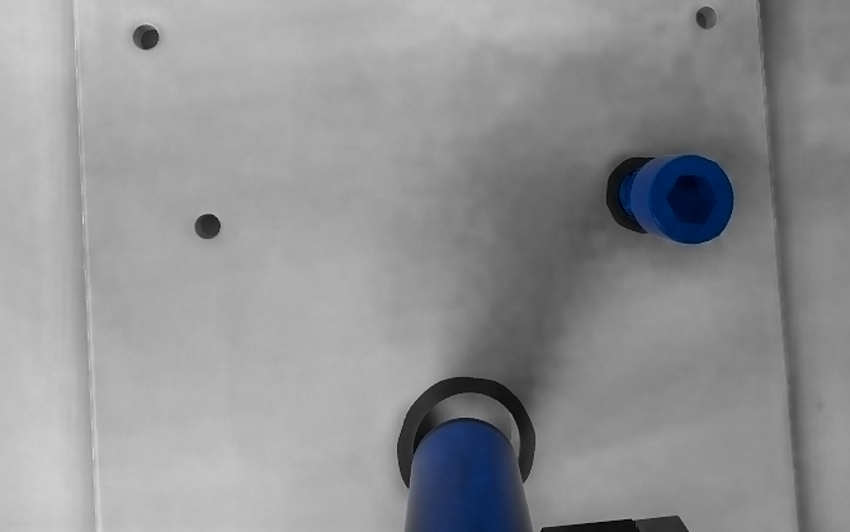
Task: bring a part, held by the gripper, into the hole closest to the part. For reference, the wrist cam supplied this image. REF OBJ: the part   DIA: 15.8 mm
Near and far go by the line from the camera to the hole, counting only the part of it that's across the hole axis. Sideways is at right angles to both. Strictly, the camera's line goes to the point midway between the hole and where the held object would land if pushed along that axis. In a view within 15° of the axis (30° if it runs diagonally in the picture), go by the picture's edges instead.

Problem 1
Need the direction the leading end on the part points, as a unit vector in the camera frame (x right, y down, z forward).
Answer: [-0.03, 0.03, 1.00]
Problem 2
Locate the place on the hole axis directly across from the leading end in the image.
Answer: [475, 466]
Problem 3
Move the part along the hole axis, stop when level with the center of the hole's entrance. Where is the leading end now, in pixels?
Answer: [458, 451]
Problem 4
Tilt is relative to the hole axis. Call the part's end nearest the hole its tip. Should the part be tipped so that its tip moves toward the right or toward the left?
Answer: Its tip should move toward the left.
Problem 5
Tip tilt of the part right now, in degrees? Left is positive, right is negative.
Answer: -6.8°
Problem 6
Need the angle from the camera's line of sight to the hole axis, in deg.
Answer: 21.6°
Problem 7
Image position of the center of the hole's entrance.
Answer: [467, 448]
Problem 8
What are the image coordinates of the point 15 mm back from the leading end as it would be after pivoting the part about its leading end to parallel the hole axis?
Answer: [481, 516]
